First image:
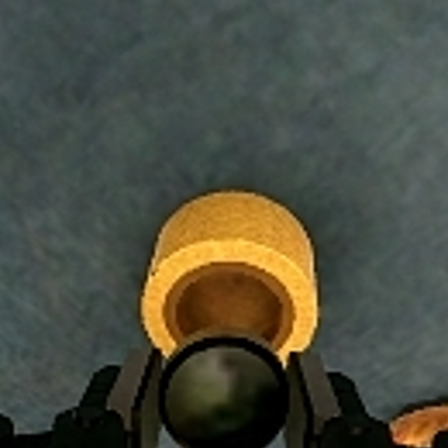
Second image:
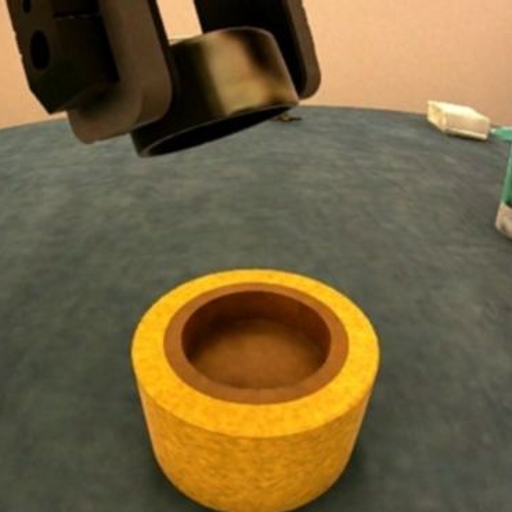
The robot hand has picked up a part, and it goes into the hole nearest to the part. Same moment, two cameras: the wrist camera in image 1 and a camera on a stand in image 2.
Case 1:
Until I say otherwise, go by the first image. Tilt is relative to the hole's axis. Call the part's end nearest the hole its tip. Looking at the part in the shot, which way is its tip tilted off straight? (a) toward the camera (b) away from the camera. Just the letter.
b

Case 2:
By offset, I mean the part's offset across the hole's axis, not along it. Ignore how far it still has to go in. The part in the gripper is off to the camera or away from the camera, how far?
To the camera, 9.1 mm.
